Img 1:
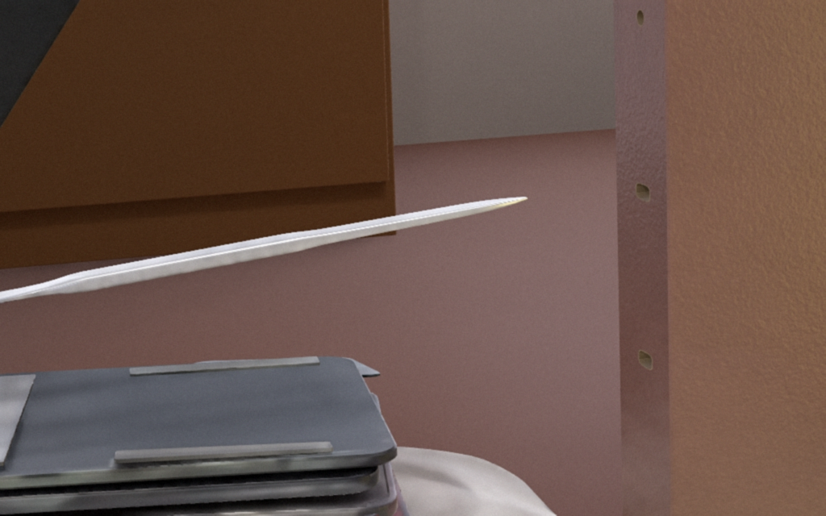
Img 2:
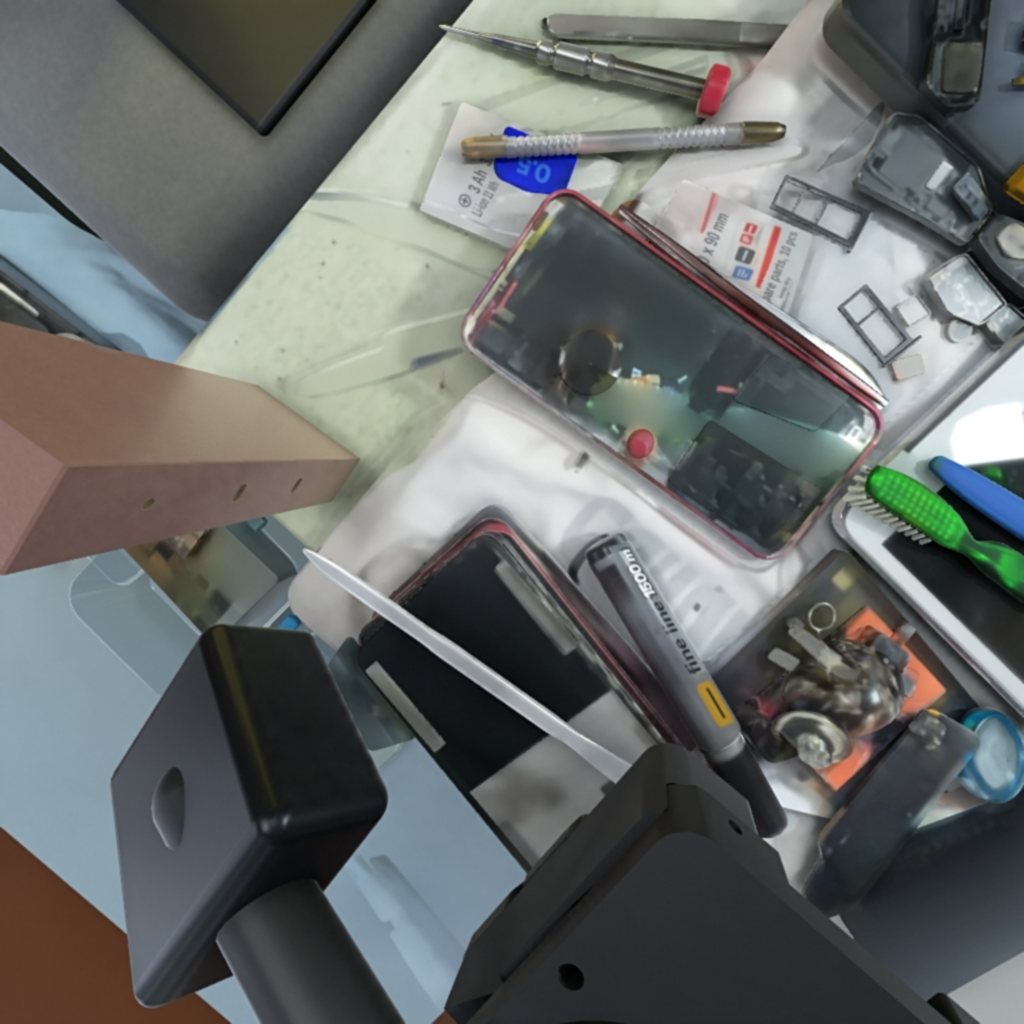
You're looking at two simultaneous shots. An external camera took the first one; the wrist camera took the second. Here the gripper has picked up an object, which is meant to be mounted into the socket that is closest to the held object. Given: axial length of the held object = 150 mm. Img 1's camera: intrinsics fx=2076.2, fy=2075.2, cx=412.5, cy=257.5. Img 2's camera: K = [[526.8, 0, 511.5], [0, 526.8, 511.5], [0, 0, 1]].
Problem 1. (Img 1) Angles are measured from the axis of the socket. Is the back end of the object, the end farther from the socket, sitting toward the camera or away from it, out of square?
Away from it

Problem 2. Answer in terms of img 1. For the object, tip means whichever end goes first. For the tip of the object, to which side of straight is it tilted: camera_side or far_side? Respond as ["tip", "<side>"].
["tip", "camera_side"]

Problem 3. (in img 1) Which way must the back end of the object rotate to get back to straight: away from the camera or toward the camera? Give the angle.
Toward the camera, 2°

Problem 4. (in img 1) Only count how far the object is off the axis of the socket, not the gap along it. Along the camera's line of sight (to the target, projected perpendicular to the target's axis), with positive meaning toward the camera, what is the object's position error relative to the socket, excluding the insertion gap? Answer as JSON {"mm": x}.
{"mm": -2.3}

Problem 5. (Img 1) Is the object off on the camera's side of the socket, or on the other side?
the other side

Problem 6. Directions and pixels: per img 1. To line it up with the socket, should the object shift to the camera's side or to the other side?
the camera's side

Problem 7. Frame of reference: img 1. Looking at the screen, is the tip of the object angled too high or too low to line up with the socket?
Too high

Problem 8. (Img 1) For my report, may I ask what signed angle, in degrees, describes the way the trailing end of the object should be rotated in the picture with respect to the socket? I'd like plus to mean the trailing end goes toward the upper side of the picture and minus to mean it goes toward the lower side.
+4°

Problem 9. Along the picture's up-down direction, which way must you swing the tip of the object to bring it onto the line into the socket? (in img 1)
Downward

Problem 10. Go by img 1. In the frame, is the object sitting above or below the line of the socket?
Above
